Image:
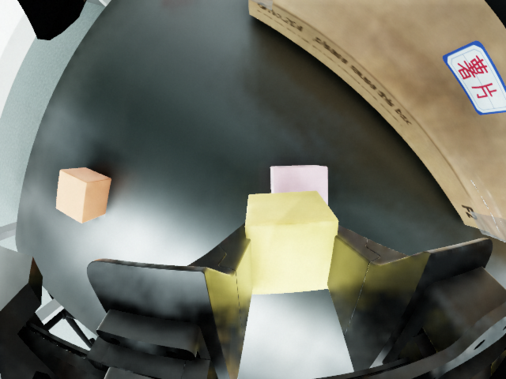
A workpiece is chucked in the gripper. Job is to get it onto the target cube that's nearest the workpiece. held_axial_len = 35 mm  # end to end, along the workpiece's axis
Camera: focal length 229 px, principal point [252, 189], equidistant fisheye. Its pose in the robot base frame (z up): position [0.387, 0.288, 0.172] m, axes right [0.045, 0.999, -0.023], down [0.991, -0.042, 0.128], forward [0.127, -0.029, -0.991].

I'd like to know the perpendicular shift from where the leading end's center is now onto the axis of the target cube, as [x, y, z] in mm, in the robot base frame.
[-10.8, 13.9, 0.0]

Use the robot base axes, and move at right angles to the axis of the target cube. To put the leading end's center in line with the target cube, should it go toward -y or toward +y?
+y

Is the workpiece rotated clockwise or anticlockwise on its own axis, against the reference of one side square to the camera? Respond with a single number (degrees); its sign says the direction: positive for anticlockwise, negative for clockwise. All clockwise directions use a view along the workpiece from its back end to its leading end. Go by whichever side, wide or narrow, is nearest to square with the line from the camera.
-10.2

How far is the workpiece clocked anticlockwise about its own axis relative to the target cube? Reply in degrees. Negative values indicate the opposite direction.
1.1

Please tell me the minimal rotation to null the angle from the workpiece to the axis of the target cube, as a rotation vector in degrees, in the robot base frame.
[-1, -11, 0]

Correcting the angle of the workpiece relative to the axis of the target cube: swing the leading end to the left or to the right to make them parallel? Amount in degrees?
Left, 0.2°

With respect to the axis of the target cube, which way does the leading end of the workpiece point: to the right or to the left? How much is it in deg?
Right, 0.2°

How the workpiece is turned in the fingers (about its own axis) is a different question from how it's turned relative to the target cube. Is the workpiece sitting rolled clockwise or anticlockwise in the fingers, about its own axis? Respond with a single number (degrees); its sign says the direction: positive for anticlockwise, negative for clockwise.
2.1

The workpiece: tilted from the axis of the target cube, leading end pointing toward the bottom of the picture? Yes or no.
No

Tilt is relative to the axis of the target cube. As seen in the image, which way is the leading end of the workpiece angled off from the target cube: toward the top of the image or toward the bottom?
top

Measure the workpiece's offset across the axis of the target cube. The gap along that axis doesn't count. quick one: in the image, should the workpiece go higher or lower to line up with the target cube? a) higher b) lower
a

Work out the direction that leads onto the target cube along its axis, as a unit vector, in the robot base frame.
[0.00, 0.00, -1.00]

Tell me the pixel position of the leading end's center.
[283, 222]

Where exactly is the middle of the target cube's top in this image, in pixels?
[301, 195]

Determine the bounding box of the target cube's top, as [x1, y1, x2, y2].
[272, 165, 328, 223]

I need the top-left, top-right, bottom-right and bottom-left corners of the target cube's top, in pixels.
[272, 167], [328, 165], [328, 220], [274, 223]

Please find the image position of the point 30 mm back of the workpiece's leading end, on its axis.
[290, 254]

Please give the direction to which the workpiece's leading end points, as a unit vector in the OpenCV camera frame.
[0.03, -0.31, 0.95]

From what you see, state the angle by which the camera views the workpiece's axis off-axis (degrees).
27.3°

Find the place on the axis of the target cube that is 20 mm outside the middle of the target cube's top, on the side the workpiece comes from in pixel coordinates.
[308, 200]

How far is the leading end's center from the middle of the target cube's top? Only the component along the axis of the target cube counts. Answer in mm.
Unclear from nearly end-on: about 18 to 33 mm. A look from the side would settle it.

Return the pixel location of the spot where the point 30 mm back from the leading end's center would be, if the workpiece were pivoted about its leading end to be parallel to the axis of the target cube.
[291, 242]

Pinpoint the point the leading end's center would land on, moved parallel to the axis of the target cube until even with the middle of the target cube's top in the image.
[280, 213]
